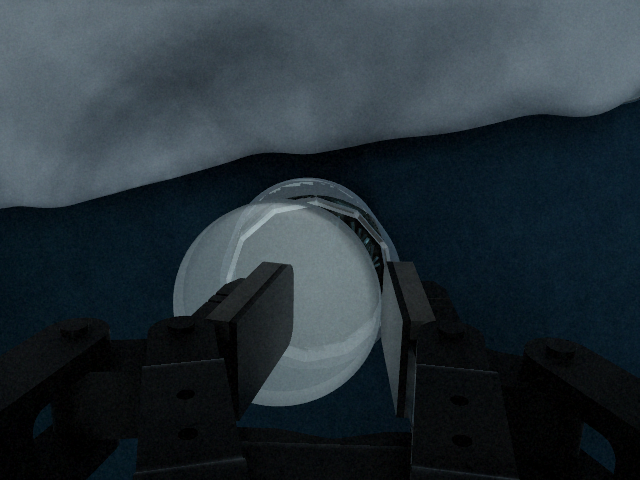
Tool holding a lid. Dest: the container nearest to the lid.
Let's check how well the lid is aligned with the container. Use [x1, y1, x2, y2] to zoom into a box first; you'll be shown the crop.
[90, 100, 470, 480]
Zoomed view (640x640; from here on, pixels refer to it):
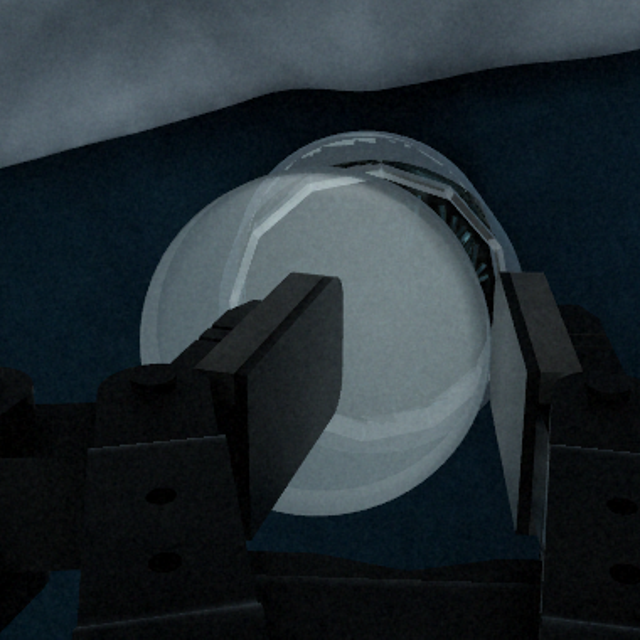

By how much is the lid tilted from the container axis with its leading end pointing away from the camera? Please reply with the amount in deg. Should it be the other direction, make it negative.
7

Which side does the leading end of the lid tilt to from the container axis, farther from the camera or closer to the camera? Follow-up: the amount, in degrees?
7 degrees farther

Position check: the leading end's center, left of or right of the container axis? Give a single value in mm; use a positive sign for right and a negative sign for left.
-8.7

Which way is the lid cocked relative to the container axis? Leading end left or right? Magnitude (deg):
4 degrees right

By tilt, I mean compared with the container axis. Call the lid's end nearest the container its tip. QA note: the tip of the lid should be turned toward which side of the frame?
Left

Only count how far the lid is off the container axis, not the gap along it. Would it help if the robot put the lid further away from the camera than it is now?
No

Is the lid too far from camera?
Yes

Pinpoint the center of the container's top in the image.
(372, 309)

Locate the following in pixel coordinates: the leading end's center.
(321, 331)

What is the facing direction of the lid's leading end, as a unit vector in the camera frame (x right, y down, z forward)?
[0.02, -0.12, 0.99]

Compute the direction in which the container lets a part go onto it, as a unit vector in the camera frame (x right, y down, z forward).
[-0.05, -0.23, 0.97]

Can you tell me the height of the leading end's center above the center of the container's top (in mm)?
5.2

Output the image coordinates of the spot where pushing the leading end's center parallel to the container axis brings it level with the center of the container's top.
(321, 321)
